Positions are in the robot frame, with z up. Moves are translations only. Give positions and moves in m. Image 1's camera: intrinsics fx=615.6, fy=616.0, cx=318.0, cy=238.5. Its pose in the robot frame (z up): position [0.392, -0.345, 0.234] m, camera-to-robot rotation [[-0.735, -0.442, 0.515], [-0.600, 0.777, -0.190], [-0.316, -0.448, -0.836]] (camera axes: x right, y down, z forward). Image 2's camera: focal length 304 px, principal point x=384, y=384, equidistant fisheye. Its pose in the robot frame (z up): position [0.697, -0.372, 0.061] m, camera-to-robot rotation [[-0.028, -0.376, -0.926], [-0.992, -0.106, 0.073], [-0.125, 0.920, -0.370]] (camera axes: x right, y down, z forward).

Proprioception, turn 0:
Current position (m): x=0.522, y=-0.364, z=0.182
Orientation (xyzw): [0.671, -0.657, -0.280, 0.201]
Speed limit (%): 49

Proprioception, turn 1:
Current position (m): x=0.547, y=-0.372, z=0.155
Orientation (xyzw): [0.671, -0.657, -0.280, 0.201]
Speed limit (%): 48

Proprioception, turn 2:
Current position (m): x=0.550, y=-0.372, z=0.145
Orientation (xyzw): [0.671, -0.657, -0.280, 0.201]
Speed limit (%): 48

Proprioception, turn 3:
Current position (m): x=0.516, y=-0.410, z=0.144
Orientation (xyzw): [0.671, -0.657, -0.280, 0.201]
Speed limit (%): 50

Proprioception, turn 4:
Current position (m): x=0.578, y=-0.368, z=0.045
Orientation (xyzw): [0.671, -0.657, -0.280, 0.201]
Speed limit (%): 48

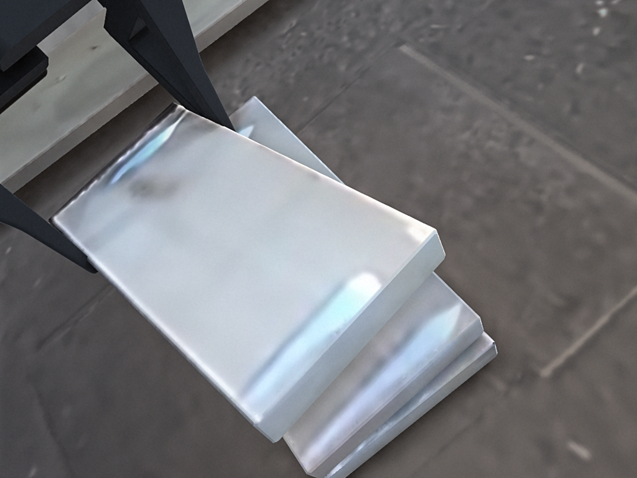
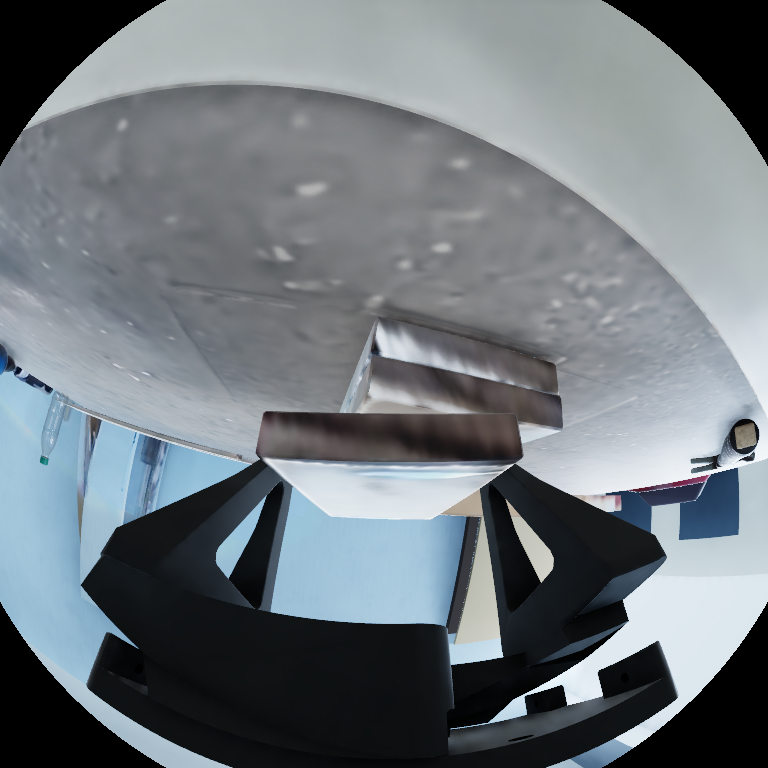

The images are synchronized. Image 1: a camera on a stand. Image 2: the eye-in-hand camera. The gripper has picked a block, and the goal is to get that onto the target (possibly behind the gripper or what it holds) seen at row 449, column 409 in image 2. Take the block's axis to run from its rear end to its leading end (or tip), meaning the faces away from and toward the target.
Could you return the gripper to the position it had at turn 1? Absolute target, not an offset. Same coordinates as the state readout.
x=0.547, y=-0.372, z=0.155
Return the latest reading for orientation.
[0.671, -0.657, -0.280, 0.201]
